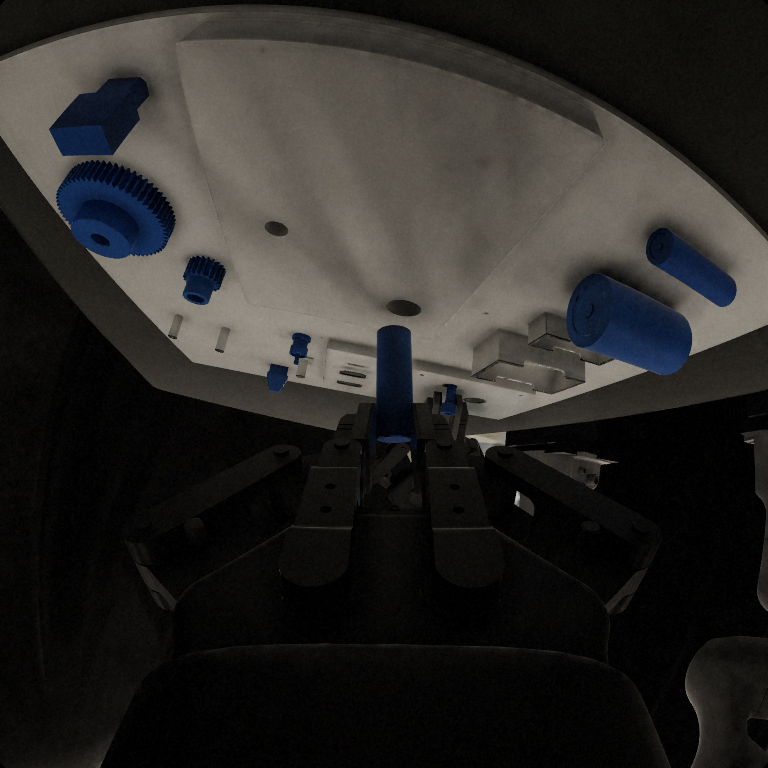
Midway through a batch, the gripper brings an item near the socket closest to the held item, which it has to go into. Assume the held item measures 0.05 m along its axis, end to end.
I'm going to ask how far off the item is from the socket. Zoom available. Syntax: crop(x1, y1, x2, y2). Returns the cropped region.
crop(310, 280, 500, 470)
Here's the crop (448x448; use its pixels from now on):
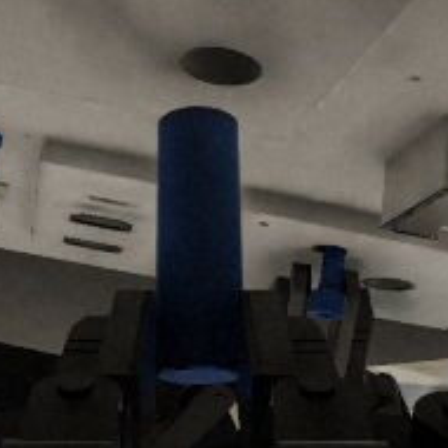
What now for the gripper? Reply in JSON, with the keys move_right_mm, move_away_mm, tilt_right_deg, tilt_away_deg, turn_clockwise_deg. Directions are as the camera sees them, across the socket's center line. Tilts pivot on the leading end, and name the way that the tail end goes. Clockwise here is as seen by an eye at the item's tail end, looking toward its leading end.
{"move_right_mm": 3.0, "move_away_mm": -0.2, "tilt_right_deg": -8, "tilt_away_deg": 4, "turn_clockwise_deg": 0}
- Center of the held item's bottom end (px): (197, 123)
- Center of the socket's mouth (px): (220, 67)
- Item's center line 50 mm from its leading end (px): (198, 375)
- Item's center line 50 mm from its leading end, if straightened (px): (160, 375)
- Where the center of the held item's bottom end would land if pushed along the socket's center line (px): (206, 66)
